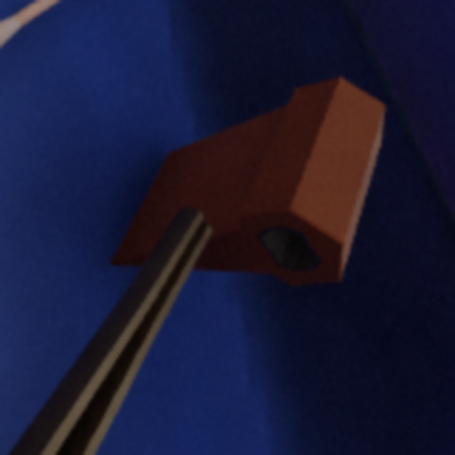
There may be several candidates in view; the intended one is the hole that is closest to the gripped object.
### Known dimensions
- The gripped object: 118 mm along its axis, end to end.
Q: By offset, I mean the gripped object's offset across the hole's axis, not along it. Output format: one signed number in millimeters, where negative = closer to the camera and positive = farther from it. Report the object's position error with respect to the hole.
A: -3.8
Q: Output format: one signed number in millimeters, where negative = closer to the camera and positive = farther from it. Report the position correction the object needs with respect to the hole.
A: 3.8
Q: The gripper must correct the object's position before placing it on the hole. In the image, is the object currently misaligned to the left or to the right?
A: To the left
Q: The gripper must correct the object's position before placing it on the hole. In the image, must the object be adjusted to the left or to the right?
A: To the right
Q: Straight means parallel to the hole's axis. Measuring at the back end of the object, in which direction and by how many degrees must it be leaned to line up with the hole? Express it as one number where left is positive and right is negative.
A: -4°
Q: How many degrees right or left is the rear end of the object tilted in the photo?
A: 4° left.
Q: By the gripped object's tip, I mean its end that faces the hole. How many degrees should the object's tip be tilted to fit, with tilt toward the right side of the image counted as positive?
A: -4°
